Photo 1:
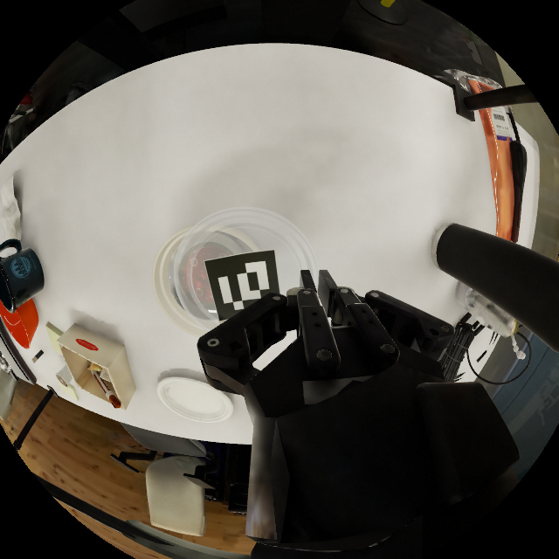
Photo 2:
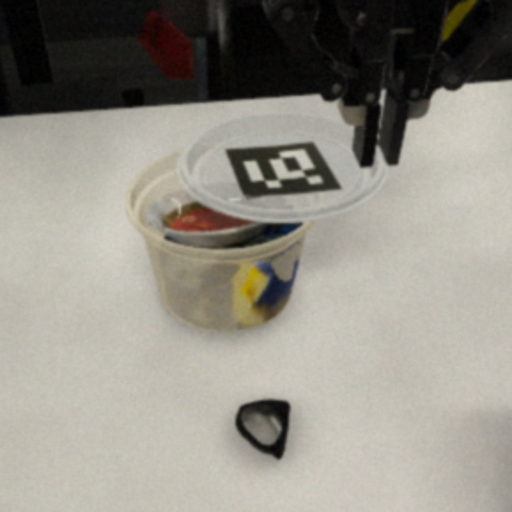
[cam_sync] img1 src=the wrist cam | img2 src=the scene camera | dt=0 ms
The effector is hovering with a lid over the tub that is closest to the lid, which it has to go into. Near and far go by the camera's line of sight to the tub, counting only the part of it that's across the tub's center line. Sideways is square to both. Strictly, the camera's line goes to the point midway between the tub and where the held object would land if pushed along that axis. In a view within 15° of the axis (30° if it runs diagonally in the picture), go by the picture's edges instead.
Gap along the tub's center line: 4 mm
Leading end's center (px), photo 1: [245, 280]
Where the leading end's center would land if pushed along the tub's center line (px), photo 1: [245, 279]
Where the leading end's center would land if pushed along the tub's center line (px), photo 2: [279, 178]
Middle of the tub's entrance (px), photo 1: [208, 290]
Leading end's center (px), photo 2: [279, 173]
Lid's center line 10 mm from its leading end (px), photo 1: [244, 285]
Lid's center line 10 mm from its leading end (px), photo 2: [280, 157]
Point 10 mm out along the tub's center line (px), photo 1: [205, 295]
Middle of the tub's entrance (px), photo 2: [223, 191]
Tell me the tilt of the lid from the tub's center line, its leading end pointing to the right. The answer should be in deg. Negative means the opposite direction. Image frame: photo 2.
0
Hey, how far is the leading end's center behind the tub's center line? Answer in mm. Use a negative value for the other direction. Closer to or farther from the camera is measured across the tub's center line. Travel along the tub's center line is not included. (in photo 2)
14
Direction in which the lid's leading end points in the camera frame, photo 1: [-0.04, -0.38, 0.92]
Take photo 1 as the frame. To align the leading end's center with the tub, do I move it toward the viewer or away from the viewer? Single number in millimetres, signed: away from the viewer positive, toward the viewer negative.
24
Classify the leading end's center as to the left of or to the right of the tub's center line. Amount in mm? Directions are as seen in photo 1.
Right, 25 mm
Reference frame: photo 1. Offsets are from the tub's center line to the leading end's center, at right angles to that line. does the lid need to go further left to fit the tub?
yes
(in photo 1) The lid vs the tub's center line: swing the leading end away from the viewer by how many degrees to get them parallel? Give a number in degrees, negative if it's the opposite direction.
-1
